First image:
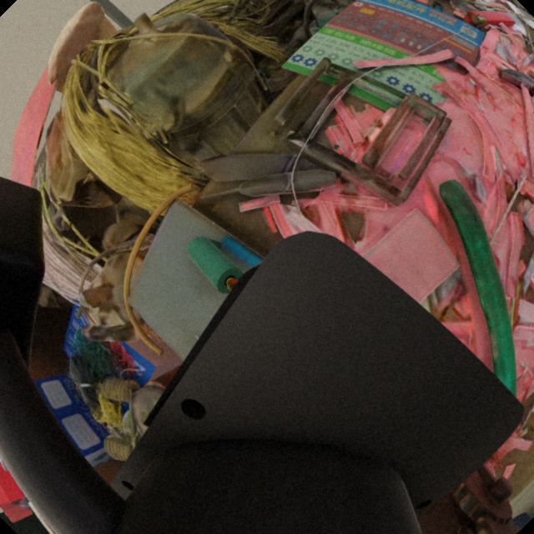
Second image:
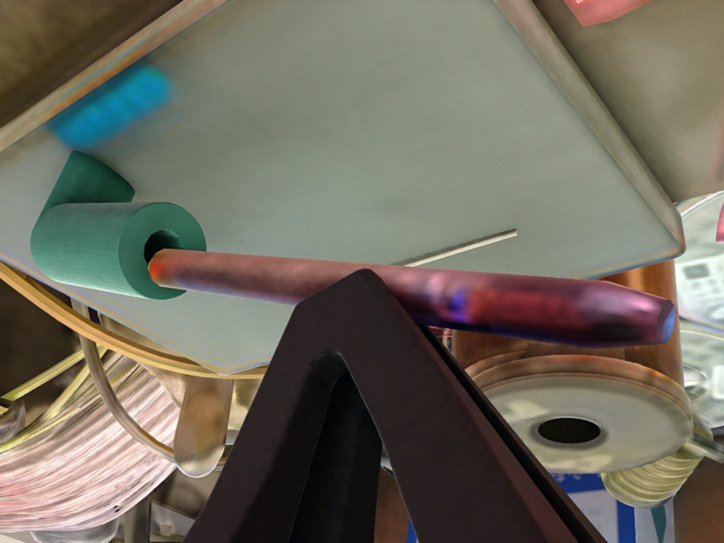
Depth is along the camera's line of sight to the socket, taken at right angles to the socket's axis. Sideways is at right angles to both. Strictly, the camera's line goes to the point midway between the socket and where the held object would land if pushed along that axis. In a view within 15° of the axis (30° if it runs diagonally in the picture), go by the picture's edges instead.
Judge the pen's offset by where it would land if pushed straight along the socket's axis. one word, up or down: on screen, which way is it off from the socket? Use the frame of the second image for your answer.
down
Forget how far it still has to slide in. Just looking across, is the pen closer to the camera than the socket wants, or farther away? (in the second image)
closer
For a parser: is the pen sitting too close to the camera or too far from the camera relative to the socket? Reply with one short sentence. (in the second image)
It is too close to the camera.
